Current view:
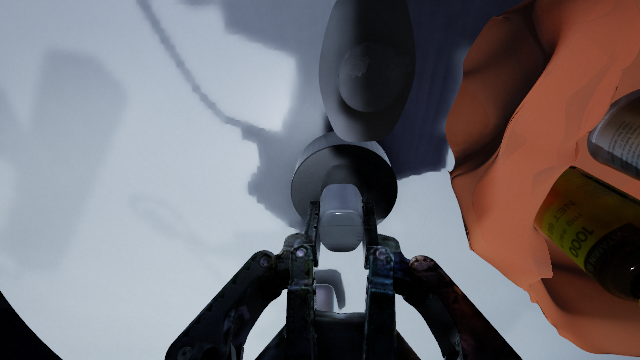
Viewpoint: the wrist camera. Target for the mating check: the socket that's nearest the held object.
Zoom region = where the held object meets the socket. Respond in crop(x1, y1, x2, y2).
crop(280, 150, 400, 270)
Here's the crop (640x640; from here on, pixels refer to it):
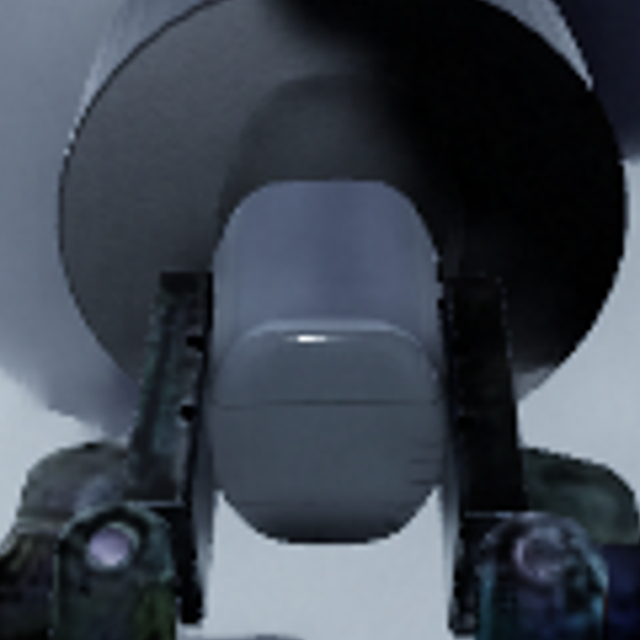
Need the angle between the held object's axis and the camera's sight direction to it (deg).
51
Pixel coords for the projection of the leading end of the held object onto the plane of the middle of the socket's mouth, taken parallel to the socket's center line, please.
(323, 262)
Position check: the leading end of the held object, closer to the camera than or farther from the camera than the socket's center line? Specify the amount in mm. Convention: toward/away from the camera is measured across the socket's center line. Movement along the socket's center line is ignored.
3.7 mm farther
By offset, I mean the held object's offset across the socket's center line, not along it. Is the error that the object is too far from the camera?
Yes
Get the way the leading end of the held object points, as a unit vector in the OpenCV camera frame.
[0.05, -0.71, 0.70]
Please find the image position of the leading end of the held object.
(324, 303)
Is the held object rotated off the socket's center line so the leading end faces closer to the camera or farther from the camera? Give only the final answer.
closer
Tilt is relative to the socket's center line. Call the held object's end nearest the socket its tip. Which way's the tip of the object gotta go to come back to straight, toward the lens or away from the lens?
Away
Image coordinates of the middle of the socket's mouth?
(338, 239)
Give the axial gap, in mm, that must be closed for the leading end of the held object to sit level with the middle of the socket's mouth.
9.7 mm
